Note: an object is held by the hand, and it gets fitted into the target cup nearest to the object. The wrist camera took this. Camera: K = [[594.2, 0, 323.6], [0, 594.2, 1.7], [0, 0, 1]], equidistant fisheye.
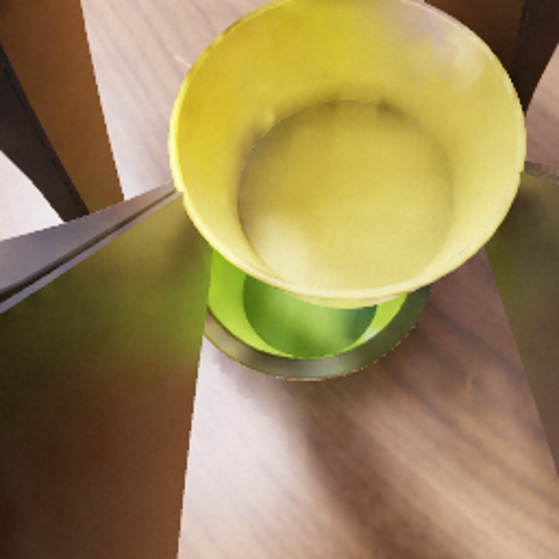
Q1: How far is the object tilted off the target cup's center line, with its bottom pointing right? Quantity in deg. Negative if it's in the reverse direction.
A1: 0.7

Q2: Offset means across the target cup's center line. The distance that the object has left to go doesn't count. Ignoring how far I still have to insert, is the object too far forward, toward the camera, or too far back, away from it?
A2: It's too far back.

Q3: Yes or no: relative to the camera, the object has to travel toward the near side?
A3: Yes

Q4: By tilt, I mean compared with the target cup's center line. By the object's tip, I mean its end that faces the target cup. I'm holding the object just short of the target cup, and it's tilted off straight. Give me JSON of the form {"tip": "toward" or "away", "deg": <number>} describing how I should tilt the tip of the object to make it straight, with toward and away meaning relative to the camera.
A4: {"tip": "toward", "deg": 2.9}

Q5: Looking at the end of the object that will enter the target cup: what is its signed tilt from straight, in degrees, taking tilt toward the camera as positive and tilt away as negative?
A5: -2.9°
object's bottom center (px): x=346, y=195
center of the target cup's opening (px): x=304, y=250
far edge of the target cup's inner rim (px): x=302, y=155
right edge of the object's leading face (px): x=461, y=187
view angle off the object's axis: 22.5 degrees
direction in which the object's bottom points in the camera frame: [0.02, 0.66, 0.75]
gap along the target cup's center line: 22 mm
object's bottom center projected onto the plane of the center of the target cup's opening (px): x=344, y=239
